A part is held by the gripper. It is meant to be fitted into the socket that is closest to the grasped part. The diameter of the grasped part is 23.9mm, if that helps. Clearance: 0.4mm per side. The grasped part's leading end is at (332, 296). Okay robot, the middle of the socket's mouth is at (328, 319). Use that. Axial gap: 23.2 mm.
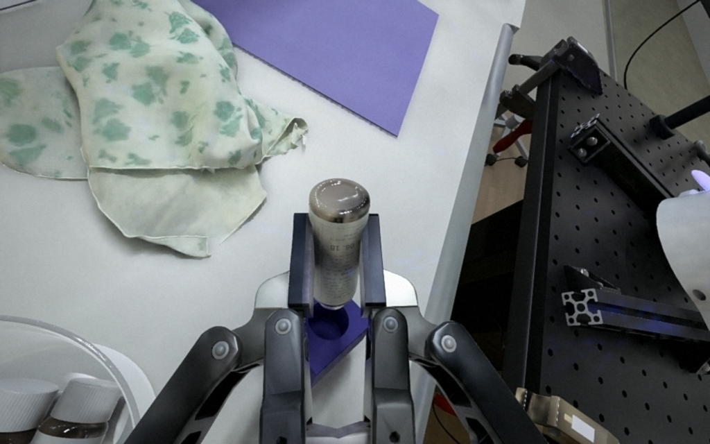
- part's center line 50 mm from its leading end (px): (337, 231)
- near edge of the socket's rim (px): (320, 338)
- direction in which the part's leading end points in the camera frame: [-0.09, 0.72, 0.69]
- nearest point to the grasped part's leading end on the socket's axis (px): (337, 298)
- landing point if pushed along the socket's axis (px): (324, 317)
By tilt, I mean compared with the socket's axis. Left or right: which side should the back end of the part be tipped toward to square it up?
Right
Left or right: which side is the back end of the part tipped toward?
Left
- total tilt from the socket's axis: 10°
